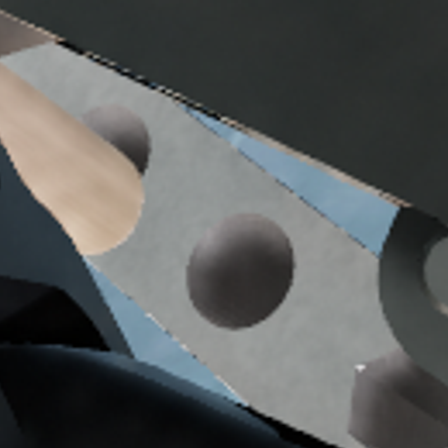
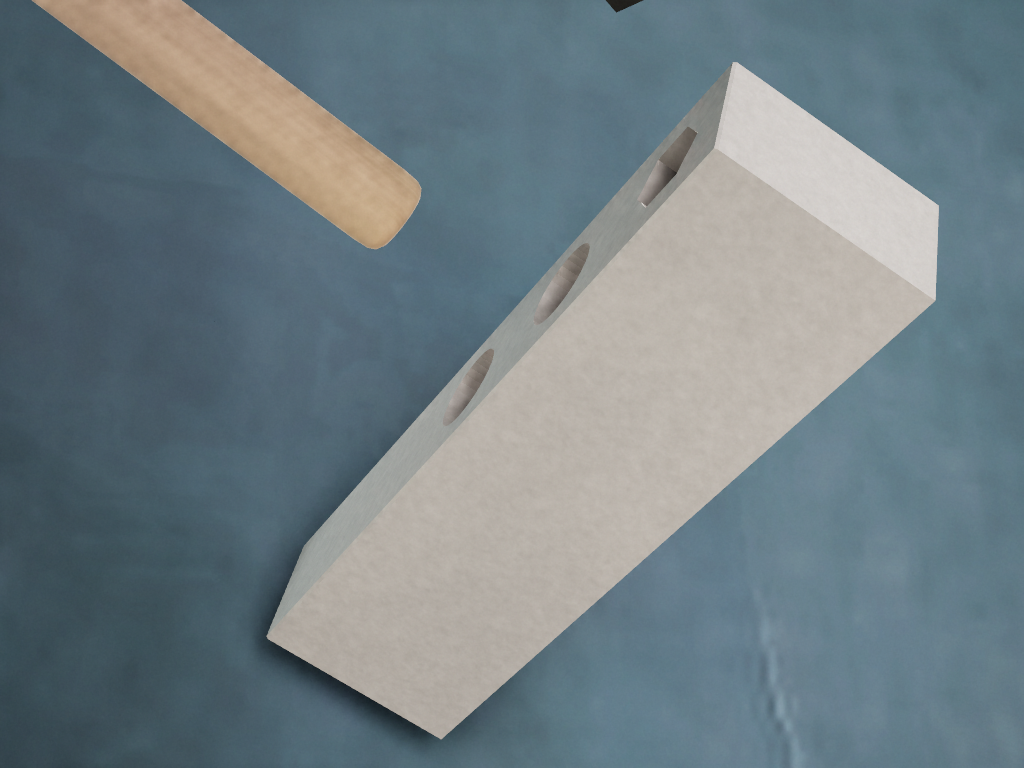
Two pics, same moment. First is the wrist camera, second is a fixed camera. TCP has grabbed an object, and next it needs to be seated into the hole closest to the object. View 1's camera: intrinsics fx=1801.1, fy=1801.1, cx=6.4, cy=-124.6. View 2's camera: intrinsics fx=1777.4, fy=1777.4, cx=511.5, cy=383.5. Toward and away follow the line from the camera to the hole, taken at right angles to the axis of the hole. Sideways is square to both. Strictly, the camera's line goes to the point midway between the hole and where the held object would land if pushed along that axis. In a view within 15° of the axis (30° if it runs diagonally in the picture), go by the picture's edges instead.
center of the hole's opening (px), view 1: (239, 270)
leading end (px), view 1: (100, 206)
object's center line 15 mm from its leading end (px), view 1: (48, 170)
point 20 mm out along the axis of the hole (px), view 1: (174, 226)
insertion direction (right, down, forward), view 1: [0.53, 0.45, 0.71]
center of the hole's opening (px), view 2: (561, 283)
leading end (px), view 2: (401, 221)
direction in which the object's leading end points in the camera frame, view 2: [0.78, 0.57, 0.25]
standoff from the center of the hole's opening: 29.7 mm
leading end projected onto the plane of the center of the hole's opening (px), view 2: (542, 312)
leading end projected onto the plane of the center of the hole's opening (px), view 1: (201, 271)
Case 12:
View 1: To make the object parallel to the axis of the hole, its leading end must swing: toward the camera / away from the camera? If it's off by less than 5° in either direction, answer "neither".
neither
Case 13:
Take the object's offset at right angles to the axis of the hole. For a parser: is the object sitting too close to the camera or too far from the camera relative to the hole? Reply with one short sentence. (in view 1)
It is too far from the camera.
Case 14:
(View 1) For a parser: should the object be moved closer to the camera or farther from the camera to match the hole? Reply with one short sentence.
It should be moved closer to the camera.
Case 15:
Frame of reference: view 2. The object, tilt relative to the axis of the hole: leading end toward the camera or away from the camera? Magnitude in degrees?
away, 1°
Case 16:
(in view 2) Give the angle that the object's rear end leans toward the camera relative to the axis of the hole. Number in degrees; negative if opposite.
1
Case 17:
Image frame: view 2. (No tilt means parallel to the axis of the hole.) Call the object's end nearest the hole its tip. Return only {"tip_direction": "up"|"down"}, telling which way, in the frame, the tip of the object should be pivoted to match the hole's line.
{"tip_direction": "up"}
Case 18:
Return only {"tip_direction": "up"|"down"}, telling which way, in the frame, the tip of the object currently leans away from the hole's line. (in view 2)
{"tip_direction": "down"}
